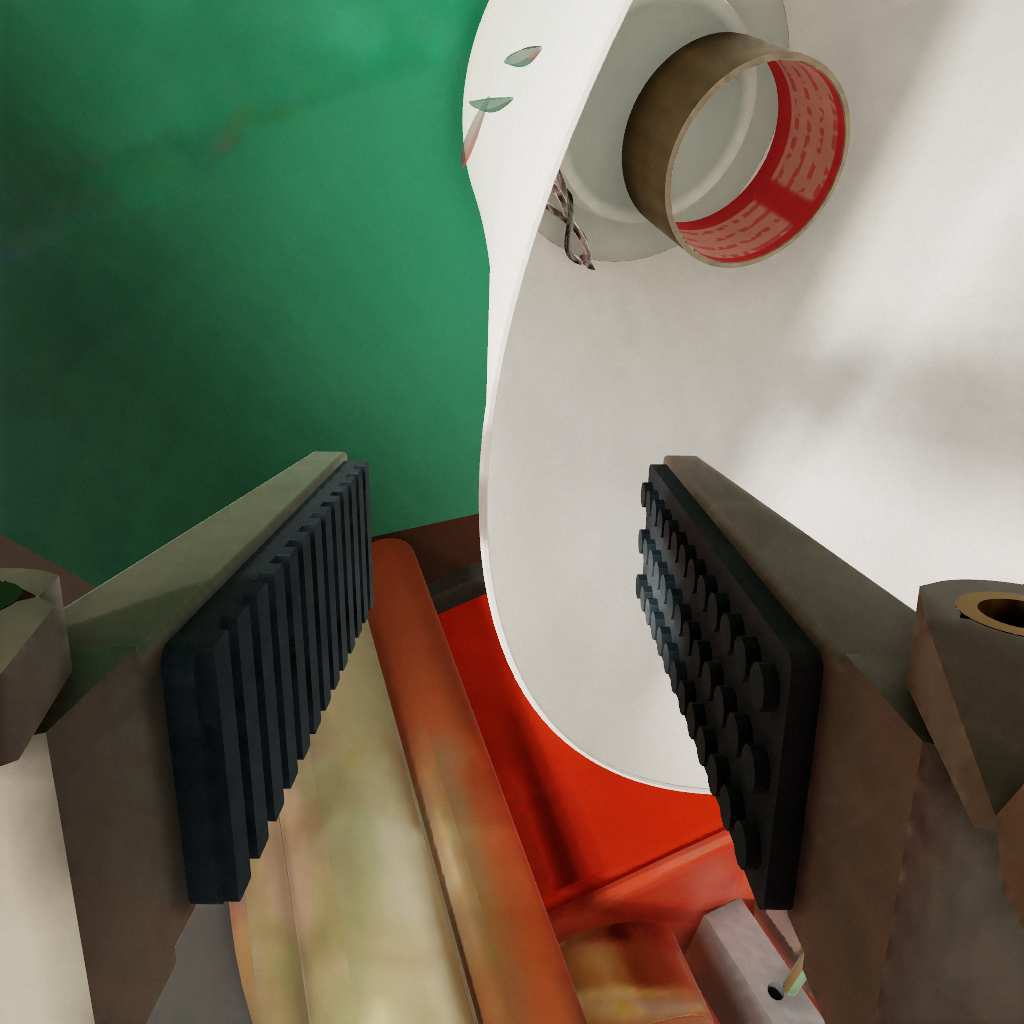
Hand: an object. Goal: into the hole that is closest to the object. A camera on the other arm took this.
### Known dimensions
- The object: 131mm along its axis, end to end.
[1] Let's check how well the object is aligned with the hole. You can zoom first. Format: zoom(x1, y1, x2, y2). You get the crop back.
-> zoom(740, 924, 840, 1024)
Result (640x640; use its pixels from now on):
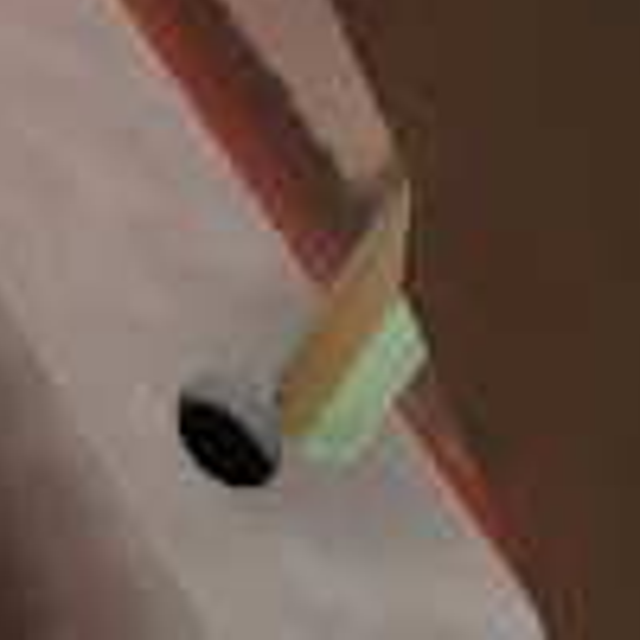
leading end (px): (318, 412)
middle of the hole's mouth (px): (229, 431)
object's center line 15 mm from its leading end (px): (369, 333)
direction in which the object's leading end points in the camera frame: [-0.02, 0.76, 0.65]
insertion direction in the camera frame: [-0.07, 0.77, 0.63]
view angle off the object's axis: 26°
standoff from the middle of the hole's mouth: 7.2 mm
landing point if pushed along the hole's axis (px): (290, 451)
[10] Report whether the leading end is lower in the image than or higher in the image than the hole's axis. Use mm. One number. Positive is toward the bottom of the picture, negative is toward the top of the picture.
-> +1.3
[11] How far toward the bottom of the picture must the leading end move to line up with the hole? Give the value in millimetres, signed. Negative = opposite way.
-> -1.3
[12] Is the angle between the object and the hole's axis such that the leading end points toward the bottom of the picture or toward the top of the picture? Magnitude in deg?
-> up, 2°
